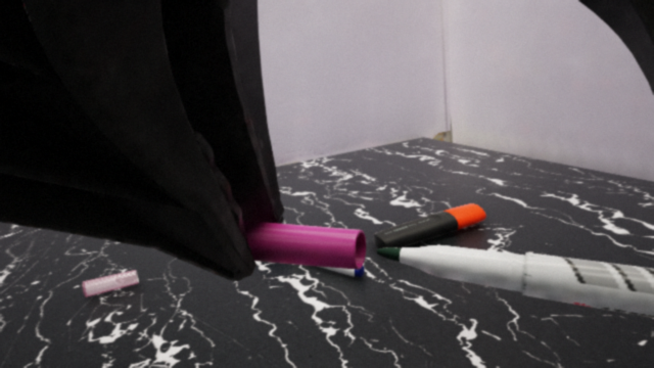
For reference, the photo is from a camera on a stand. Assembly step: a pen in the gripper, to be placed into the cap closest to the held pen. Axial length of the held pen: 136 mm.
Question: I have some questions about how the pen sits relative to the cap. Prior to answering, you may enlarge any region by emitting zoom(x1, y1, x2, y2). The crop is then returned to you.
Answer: zoom(300, 168, 500, 368)
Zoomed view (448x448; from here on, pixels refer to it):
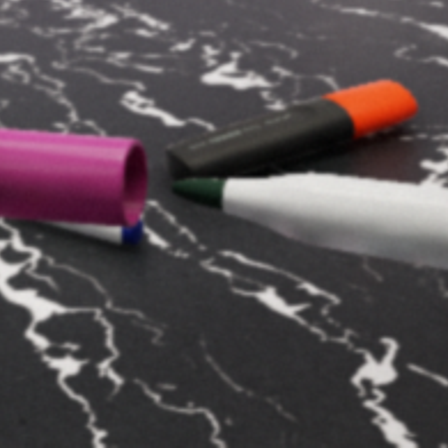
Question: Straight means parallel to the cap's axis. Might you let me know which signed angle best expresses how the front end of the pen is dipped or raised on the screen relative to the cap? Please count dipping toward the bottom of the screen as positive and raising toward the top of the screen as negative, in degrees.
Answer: -3.6°
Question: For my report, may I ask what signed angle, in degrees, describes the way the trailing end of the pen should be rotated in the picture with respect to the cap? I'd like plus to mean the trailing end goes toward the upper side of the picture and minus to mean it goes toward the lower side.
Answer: +3.6°
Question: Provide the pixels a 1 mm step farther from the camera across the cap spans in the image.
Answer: 2.4
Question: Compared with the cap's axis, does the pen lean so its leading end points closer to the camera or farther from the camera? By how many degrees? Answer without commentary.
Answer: 3.3° farther
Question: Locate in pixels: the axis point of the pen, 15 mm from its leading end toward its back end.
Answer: (297, 206)
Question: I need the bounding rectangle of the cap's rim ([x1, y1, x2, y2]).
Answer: [123, 145, 145, 221]
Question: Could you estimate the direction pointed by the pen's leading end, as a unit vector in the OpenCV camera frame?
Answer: [-0.90, -0.07, 0.44]
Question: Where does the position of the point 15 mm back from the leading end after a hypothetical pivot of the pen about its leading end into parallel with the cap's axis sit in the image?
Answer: (299, 197)
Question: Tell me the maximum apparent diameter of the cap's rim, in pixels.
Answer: 76
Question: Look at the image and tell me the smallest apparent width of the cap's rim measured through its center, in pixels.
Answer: 22
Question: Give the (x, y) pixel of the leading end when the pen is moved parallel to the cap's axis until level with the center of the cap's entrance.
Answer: (135, 184)
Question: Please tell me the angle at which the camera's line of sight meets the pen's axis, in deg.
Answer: 71.8
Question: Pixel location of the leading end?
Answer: (171, 187)
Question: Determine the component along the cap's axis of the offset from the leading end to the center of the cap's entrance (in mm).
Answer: 4.6
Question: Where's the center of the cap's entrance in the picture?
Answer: (134, 183)
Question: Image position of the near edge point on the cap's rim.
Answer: (123, 182)
